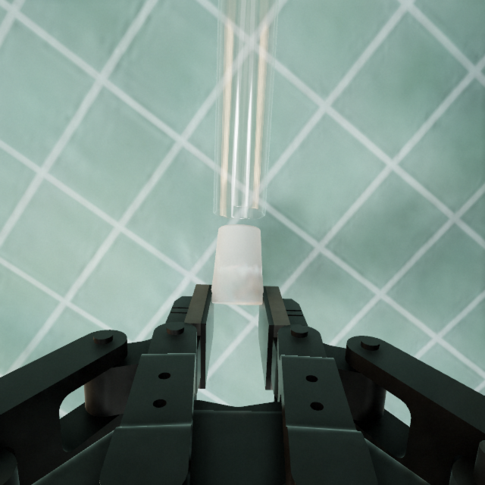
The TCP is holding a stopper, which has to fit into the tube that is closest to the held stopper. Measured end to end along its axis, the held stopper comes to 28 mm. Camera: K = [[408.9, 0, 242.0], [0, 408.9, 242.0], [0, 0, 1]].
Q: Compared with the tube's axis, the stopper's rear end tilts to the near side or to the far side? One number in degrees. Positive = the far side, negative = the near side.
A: -29
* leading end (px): [239, 228]
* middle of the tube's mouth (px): [239, 213]
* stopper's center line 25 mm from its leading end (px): [237, 295]
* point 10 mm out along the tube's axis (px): [238, 238]
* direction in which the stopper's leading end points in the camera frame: [0.03, -0.98, 0.19]
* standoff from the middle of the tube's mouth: 5.2 mm
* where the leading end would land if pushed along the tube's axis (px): [240, 215]
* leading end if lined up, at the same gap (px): [238, 226]
